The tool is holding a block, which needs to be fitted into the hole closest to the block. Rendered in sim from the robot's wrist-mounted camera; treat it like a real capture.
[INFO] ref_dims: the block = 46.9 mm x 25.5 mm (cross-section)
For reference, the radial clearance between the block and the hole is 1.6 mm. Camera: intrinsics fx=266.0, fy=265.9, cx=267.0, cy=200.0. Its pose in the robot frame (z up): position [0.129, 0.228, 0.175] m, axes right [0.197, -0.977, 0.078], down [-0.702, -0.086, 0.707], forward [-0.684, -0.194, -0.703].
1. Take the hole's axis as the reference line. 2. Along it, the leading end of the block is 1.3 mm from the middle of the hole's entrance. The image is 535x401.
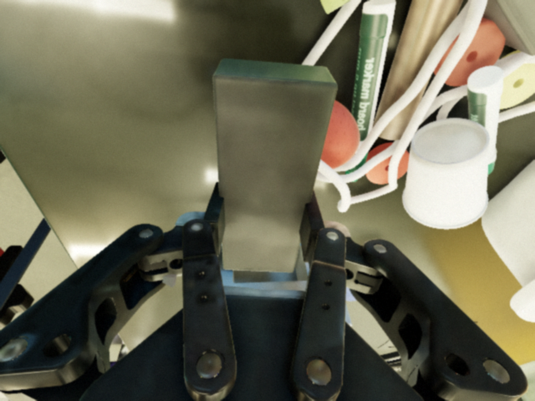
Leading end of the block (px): [259, 256]
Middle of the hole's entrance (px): [269, 262]
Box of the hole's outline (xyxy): [232, 245, 308, 283]
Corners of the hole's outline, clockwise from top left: [233, 246], [301, 245], [308, 280], [232, 283]
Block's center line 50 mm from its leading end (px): [263, 202]
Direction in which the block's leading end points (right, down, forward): [-0.08, 0.76, 0.65]
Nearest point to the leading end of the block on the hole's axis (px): [269, 261]
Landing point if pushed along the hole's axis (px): [258, 257]
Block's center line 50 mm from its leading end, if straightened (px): [263, 207]
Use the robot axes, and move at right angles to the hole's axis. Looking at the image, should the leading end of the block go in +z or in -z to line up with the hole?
+z
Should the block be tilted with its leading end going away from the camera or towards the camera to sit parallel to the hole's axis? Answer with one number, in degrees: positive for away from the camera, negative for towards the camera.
4
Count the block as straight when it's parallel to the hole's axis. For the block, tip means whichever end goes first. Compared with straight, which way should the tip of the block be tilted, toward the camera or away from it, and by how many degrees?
Away from the camera, 4°
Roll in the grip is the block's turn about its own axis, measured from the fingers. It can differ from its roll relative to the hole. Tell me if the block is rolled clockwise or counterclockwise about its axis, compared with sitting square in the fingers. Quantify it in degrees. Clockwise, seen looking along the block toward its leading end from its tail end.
Counterclockwise, 1 degree
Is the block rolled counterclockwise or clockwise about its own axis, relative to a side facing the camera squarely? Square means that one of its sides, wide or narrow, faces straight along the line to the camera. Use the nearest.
Counterclockwise
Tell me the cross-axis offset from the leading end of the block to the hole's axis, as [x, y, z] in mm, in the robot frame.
[0.9, -7.0, 4.5]
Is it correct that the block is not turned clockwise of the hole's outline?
No
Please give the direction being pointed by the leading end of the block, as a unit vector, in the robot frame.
[-0.99, -0.12, 0.07]
